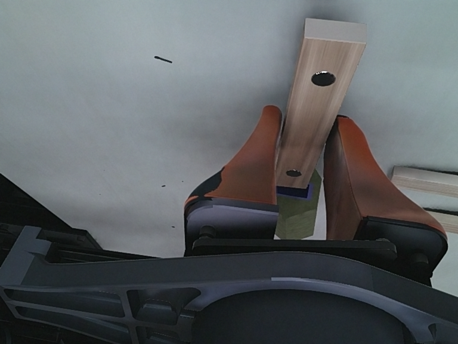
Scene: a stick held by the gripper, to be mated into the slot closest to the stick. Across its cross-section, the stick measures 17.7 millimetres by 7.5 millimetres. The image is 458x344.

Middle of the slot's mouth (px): (291, 188)
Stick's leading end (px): (289, 180)
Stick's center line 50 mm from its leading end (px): (303, 133)
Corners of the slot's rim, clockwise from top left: (276, 179), (309, 184), (307, 198), (273, 192)
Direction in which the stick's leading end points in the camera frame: [0.01, 0.41, 0.91]
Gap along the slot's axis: 20 mm
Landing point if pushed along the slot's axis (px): (289, 195)
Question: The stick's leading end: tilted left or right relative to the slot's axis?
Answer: Left
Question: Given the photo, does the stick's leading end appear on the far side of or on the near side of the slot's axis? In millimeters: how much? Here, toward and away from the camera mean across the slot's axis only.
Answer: Near side, 4 mm
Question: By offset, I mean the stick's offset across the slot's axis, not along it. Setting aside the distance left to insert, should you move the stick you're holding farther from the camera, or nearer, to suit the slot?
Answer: Farther
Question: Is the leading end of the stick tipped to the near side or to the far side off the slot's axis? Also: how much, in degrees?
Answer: Far side, 1 deg
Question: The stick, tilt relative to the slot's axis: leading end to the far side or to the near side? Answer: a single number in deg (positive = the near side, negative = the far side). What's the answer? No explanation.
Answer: -1
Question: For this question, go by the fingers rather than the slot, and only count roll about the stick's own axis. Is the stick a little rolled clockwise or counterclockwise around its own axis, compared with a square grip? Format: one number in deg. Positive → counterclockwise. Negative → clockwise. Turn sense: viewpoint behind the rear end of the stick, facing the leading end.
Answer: 1
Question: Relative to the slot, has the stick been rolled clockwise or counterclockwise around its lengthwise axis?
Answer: Counterclockwise
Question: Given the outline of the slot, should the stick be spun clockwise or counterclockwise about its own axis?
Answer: Clockwise
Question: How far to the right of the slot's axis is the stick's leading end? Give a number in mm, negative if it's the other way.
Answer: -1
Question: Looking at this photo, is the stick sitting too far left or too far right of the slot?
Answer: It's sitting too far left.
